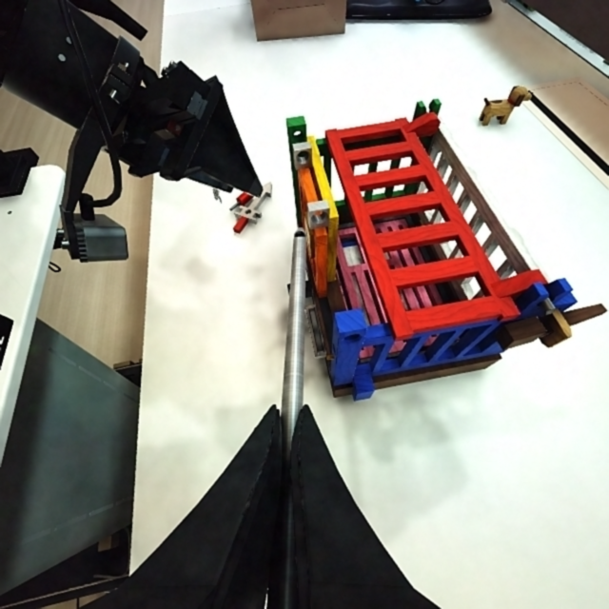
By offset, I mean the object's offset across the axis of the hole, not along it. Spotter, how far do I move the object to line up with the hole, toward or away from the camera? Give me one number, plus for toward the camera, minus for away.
-6.6 mm
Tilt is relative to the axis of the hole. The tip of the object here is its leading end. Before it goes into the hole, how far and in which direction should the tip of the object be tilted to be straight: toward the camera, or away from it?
16.5° toward the camera
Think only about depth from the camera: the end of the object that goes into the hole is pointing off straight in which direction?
Away from the camera
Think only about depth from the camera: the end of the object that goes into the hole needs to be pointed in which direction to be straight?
Toward the camera
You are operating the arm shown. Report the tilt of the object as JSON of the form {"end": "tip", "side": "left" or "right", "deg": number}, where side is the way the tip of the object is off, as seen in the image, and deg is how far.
{"end": "tip", "side": "right", "deg": 7.4}
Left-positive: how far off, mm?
14.1 mm
